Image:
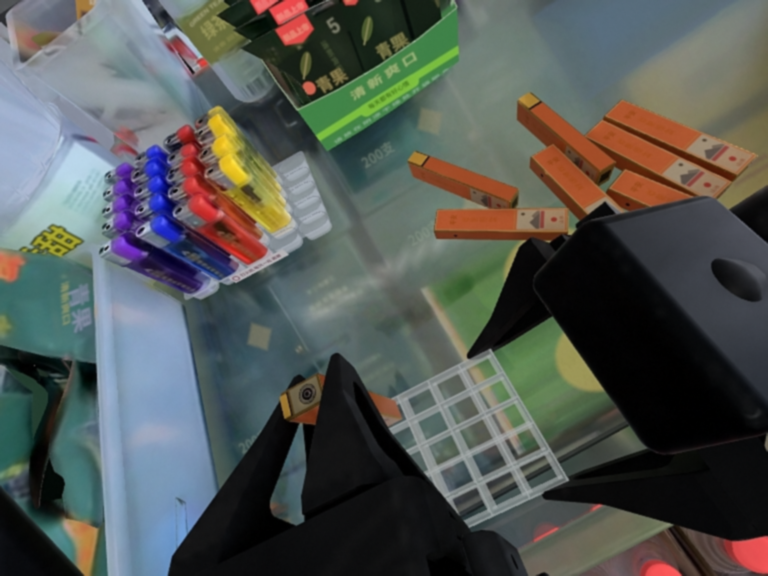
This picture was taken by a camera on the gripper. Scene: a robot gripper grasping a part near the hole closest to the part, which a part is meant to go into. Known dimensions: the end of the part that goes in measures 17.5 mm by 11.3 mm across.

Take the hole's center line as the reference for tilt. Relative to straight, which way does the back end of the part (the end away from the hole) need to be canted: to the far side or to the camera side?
Camera side
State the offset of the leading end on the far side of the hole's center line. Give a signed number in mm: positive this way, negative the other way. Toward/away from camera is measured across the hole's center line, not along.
+0.4
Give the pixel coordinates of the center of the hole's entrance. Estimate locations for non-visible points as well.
(387, 415)
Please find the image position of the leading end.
(385, 416)
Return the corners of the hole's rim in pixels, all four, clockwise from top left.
(368, 412), (396, 397), (406, 419), (377, 434)
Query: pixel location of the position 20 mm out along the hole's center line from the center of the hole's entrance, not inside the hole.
(375, 413)
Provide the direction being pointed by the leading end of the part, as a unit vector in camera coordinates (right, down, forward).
[0.38, 0.39, 0.84]
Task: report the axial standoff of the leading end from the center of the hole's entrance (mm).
1.5 mm
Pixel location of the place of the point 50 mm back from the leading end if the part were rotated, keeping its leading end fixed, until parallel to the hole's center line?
(352, 409)
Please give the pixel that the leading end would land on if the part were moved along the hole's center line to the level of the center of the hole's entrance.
(386, 416)
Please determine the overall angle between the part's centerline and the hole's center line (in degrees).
5.8°
